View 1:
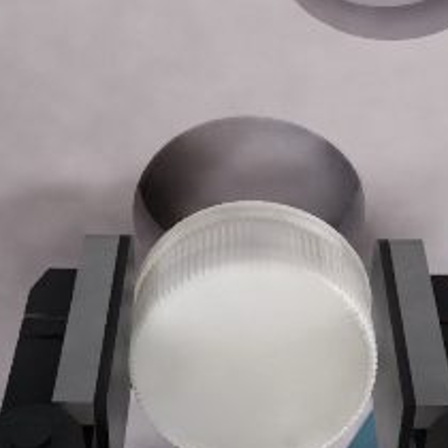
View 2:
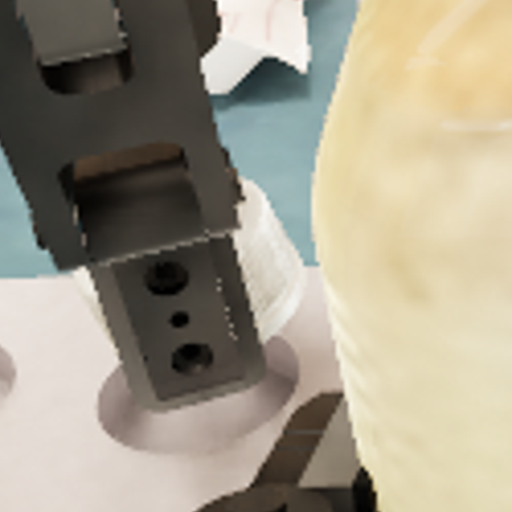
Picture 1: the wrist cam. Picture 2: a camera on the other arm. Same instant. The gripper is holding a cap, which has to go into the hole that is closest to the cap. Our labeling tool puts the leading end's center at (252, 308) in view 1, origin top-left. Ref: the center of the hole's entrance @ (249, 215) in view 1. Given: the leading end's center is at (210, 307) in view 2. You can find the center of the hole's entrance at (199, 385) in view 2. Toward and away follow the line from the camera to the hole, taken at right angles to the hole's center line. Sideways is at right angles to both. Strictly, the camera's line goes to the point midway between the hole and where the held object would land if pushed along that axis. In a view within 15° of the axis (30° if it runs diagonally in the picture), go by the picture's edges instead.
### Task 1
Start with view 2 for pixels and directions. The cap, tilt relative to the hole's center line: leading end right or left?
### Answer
Right
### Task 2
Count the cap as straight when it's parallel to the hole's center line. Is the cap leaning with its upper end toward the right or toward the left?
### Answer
Its upper end is leaning toward the left.
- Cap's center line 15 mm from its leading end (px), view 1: (253, 360)
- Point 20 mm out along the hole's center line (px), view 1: (250, 295)
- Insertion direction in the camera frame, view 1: [-0.04, -0.62, 0.78]
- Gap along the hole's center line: 16.5 mm
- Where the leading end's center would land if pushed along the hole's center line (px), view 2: (229, 375)
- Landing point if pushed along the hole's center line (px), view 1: (251, 242)
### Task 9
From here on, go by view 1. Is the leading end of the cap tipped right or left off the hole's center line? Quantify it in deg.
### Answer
Left, 0.4°
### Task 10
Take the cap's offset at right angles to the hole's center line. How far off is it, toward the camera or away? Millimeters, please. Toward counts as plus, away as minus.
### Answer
-5.7 mm
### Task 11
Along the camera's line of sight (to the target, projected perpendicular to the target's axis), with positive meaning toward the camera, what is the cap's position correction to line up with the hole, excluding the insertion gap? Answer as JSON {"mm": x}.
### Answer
{"mm": 5.7}
